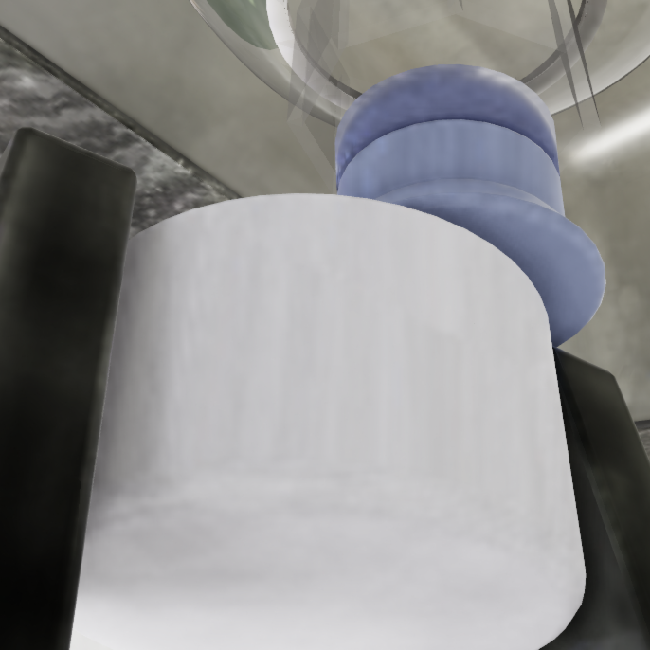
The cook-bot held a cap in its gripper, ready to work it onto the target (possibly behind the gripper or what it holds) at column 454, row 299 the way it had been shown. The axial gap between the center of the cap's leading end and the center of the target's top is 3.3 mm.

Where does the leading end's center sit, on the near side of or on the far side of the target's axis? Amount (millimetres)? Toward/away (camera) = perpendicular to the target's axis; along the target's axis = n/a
1 mm to the far side
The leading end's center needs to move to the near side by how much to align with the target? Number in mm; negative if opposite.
1
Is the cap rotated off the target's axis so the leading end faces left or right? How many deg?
1 degree left
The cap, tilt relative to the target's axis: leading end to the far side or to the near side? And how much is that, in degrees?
1 degree to the far side
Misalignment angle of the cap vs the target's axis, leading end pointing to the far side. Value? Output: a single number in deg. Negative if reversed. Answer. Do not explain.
1
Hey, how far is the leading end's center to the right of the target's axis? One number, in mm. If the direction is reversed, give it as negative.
-10
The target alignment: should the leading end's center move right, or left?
right
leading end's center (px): [313, 344]
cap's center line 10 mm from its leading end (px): [307, 483]
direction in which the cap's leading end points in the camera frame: [0.04, -0.73, 0.69]
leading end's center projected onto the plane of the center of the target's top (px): [315, 305]
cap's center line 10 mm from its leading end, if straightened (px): [305, 484]
